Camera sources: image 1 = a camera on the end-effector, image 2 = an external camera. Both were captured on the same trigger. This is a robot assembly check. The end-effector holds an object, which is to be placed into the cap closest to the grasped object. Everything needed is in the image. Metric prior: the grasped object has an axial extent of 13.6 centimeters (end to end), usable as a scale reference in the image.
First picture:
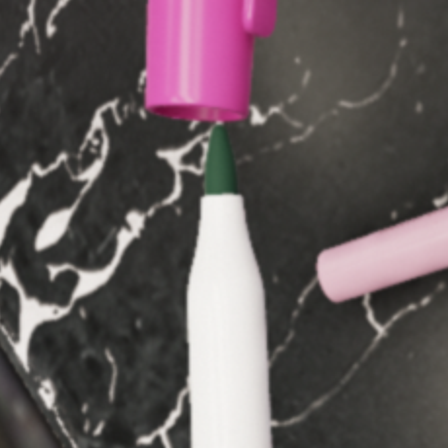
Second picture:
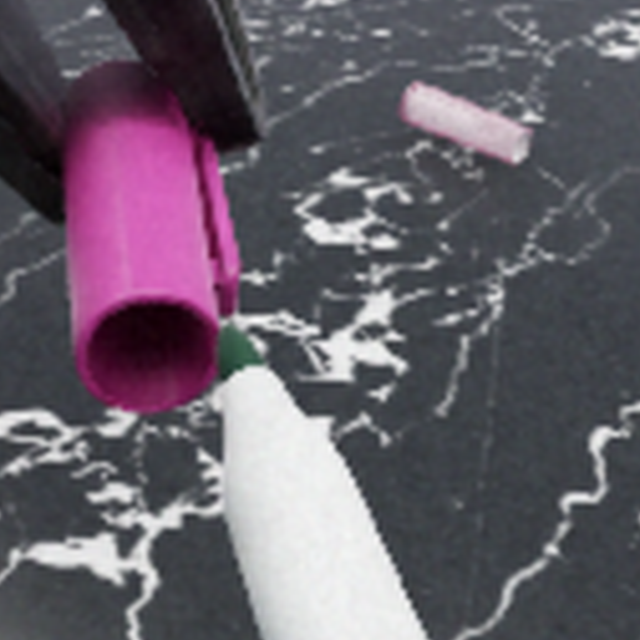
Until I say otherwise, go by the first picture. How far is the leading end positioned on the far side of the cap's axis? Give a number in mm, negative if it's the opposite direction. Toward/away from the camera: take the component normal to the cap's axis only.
-6

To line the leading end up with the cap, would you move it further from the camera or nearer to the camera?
Further
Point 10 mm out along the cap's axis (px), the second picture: (162, 447)
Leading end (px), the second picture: (227, 328)
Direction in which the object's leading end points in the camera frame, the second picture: [-0.39, -0.72, 0.58]
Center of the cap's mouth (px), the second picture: (149, 356)

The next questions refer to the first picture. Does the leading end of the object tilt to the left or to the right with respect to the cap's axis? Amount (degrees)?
6 deg left

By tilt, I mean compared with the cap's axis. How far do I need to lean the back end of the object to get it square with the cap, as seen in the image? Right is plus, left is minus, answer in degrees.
-6°
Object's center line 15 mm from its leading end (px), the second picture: (280, 476)
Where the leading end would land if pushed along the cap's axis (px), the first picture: (220, 106)

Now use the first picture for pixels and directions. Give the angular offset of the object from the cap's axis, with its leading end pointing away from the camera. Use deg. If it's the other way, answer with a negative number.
1
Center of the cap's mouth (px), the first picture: (197, 113)
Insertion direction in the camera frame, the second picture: [-0.31, -0.70, 0.64]
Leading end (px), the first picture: (219, 124)
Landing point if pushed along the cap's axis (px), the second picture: (224, 314)
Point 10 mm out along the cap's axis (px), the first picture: (192, 213)
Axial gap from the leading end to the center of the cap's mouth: 2 mm

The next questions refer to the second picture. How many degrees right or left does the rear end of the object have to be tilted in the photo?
5° left.

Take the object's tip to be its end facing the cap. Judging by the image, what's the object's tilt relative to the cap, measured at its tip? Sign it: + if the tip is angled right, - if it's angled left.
-5°
